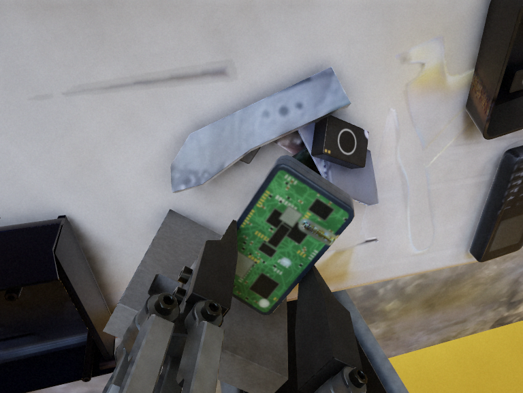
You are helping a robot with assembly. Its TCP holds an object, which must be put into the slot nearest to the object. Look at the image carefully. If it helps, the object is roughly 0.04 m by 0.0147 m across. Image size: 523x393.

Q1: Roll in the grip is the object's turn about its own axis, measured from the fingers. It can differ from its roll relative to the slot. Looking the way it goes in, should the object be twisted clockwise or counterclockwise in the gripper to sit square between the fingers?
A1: It should be twisted counterclockwise in the gripper.

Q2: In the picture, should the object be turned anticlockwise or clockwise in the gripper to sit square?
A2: anticlockwise

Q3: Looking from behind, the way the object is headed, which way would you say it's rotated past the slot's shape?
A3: Clockwise.

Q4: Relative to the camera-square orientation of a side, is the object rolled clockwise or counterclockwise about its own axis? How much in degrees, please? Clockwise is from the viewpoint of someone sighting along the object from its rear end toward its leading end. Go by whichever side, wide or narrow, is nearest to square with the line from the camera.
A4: 10 degrees counterclockwise

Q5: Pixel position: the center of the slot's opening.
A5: (188, 299)

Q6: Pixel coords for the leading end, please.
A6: (237, 289)

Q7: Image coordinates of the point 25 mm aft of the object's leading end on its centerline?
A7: (262, 255)

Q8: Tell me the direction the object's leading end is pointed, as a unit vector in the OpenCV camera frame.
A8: [-0.52, 0.75, 0.42]

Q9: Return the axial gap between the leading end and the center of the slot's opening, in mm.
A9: 19.7

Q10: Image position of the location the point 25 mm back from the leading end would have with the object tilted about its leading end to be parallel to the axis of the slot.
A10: (262, 256)

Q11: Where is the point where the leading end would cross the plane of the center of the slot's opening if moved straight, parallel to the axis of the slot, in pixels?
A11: (218, 313)

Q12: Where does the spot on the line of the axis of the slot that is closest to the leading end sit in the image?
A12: (205, 274)
